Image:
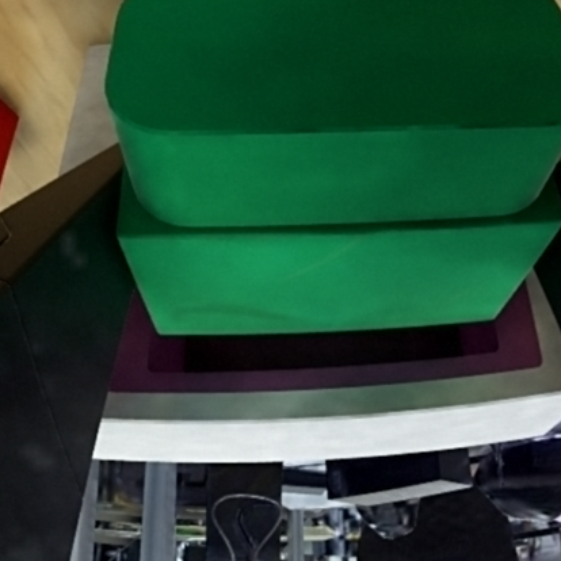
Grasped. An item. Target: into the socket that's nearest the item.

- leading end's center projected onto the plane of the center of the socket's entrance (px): (325, 268)

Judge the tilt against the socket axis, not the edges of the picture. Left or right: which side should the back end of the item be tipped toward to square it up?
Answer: Left

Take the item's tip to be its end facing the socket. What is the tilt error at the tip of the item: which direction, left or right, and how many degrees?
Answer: Left, 5°
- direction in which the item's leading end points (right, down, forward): [-0.01, 0.63, 0.78]

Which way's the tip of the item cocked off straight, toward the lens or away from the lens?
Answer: Away

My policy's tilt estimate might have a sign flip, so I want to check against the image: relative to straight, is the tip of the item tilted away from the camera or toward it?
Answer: The tip is tilted away from the camera.

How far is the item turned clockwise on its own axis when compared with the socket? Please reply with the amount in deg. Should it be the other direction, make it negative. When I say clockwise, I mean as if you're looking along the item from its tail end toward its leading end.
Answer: -1
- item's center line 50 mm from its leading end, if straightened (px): (316, 74)

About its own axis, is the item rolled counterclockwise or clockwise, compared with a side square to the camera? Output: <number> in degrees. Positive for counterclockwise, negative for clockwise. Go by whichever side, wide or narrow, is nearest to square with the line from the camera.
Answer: 11
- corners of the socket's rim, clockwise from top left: (159, 218), (470, 199), (500, 351), (146, 372)
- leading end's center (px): (324, 255)

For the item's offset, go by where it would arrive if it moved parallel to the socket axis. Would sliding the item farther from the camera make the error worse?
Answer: Yes

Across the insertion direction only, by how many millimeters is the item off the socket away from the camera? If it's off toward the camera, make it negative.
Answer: +3.6 mm
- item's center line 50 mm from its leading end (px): (348, 82)
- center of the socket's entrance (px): (319, 284)
